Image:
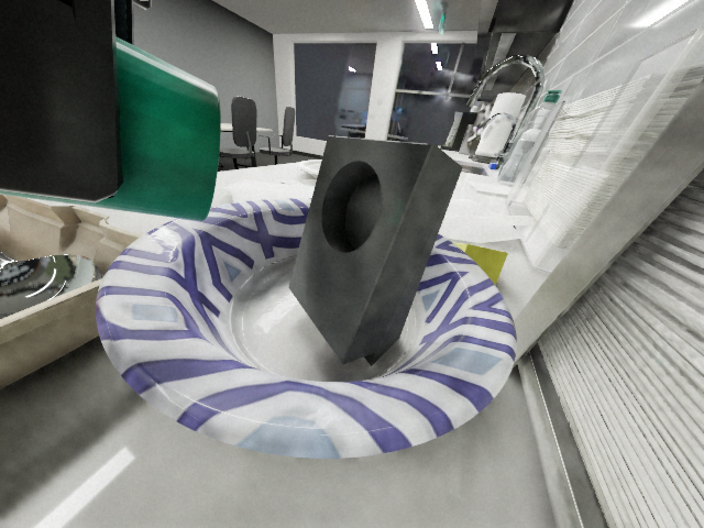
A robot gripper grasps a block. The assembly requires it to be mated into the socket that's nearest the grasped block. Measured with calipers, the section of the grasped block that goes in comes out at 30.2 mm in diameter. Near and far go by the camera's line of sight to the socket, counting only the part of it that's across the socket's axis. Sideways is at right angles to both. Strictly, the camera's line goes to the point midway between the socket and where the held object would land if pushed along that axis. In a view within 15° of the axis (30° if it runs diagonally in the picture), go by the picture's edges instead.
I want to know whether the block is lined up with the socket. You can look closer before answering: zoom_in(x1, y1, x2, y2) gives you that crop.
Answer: zoom_in(80, 20, 440, 380)
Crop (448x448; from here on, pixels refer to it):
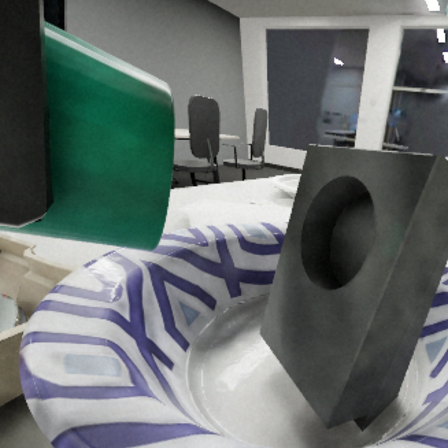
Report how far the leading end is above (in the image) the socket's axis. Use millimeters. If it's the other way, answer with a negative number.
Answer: +2.5
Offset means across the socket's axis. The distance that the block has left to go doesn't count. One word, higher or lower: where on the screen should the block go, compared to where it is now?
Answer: lower
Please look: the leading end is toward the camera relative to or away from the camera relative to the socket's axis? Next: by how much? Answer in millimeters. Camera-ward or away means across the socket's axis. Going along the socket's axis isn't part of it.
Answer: away, 3.7 mm
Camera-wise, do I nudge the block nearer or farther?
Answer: nearer
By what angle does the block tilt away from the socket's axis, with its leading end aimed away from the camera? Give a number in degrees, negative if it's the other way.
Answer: +1
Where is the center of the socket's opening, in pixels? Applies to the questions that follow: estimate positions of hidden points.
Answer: [331, 234]
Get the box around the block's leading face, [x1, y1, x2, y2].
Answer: [148, 84, 176, 250]
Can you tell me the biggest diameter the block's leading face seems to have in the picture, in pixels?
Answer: 167 px
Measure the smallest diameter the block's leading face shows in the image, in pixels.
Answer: 24 px
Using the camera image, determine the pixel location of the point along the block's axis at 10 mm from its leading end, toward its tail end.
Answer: [87, 152]
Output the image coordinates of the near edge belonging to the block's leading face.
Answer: [173, 176]
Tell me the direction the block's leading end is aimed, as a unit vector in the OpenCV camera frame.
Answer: [0.74, 0.03, 0.68]
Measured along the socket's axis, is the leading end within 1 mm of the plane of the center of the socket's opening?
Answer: no
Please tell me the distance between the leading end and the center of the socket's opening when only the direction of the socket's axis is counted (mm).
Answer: 41.9 mm
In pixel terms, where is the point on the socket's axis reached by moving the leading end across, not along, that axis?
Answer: [160, 188]
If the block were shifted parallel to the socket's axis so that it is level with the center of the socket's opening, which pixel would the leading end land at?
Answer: [326, 223]
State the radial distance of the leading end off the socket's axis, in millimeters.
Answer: 4.5 mm
